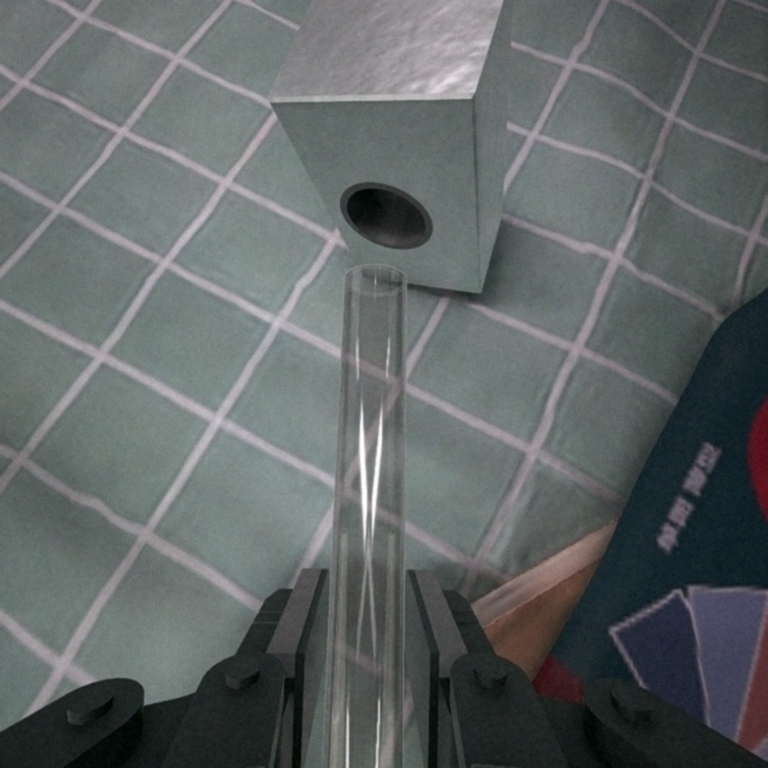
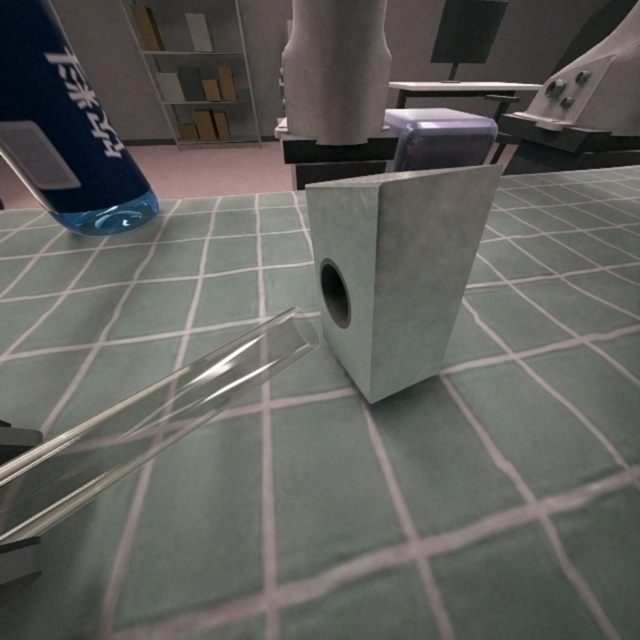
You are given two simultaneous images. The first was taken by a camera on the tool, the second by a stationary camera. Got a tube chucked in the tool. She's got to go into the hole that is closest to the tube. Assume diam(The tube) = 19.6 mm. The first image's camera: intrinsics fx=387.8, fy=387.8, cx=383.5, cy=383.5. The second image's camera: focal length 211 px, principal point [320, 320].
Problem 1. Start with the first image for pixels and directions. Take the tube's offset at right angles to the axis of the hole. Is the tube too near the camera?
No
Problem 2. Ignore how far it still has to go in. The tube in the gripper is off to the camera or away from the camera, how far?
Away from the camera, 12.6 mm.
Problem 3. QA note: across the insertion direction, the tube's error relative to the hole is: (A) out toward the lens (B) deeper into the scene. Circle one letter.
B
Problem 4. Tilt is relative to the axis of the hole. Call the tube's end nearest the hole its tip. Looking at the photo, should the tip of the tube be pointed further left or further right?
It should be pointed further right.
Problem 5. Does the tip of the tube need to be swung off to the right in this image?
Yes.
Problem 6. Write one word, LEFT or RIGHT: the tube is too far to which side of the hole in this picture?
RIGHT
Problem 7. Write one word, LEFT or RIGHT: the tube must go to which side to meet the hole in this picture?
LEFT
